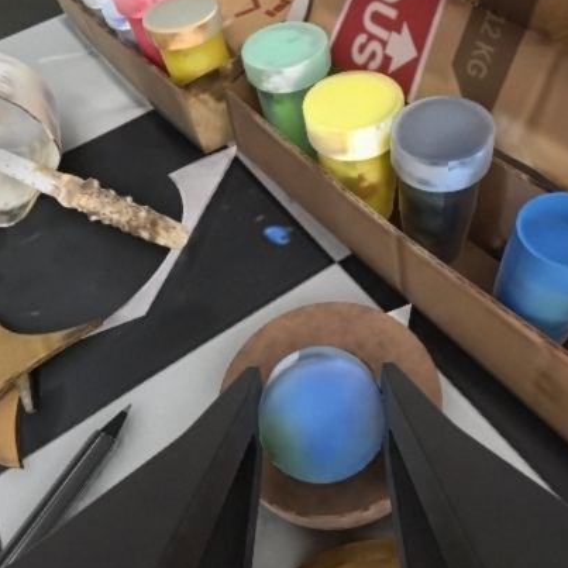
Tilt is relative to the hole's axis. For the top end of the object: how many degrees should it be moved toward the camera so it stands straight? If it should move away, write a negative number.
-39.6°
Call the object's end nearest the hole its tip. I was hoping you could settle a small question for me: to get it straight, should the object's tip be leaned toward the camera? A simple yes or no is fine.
Yes
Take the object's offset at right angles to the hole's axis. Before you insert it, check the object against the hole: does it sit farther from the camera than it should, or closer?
Closer
